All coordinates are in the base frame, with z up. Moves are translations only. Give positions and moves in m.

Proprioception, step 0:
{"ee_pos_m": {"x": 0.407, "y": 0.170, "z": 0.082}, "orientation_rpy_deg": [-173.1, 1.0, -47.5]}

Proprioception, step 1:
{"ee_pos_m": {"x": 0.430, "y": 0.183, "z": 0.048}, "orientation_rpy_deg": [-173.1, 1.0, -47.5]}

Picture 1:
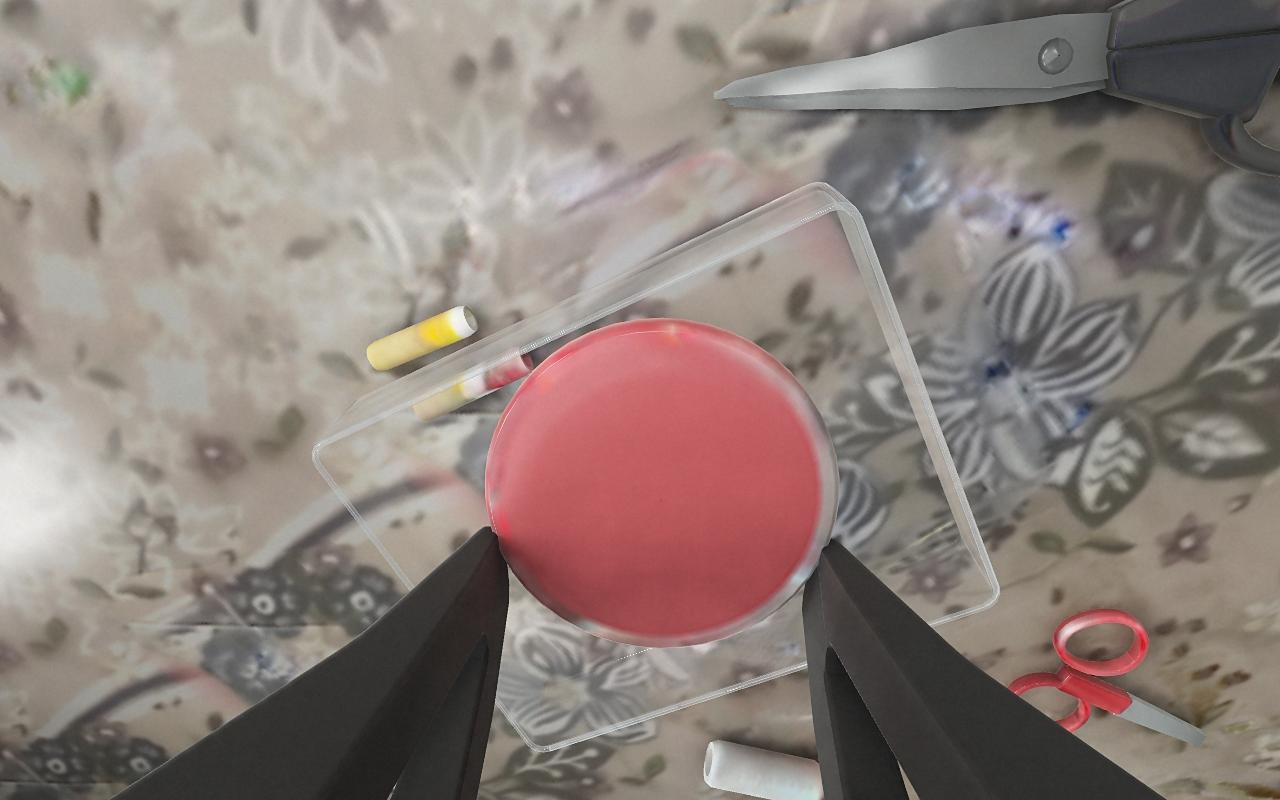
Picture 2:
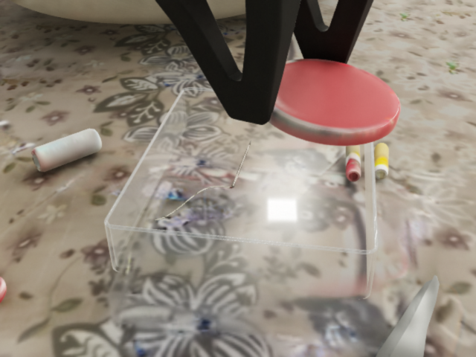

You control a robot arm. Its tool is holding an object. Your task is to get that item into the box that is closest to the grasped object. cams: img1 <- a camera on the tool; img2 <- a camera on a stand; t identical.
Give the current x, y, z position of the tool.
{"x": 0.430, "y": 0.183, "z": 0.048}
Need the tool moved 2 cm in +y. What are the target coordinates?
{"x": 0.430, "y": 0.203, "z": 0.048}
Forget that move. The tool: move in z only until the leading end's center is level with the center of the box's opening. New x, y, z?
{"x": 0.430, "y": 0.183, "z": 0.022}
